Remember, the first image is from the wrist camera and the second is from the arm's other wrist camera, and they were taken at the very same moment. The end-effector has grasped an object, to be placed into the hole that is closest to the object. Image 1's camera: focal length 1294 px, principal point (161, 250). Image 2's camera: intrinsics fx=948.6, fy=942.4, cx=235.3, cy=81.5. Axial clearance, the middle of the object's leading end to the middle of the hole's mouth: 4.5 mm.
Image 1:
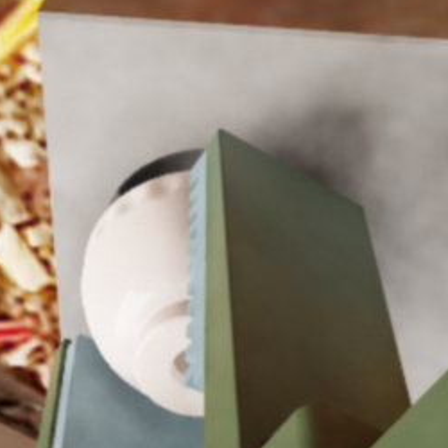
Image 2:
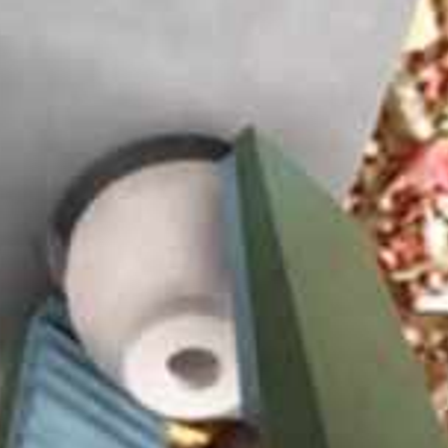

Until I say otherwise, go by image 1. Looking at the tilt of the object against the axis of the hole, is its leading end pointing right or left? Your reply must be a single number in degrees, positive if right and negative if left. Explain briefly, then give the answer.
Leading end at (202, 269)
10 mm back along its center line: (201, 310)
If it were straight, that would be at (191, 311)
The difference has a component of 9.0 px right
At about 7.06 px/mm, that's 9.0 / 7.06 = 1.3 mm
Its back end leans asin(1.3 / 10) = 7° that way, so its leading end points left
Answer: -7
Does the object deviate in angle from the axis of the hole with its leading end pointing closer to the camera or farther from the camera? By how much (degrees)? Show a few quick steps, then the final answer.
If it were straight, the object would be seen about 38° from end-on
It's seen about 36° from end-on
Its back end leans 38 - 36 = 2° closer to the camera, so its leading end points farther from the camera
Answer: Farther, 2 degrees
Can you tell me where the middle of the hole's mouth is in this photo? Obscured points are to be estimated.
(221, 253)
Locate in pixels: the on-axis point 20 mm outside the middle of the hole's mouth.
(201, 338)
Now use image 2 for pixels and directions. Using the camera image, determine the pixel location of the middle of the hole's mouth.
(170, 237)
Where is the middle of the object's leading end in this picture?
(188, 258)
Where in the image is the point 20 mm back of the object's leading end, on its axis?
(192, 355)
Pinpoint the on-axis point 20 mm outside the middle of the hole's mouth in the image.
(191, 329)
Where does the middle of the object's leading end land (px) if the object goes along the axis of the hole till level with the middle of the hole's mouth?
(183, 240)
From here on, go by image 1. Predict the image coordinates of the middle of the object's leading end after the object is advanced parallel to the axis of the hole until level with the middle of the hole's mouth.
(206, 251)
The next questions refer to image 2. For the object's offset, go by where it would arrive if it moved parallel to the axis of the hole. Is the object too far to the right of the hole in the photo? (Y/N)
Y
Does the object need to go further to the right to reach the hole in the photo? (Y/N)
N
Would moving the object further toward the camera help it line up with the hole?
Yes
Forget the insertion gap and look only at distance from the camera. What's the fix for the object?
Move it toward the camera.
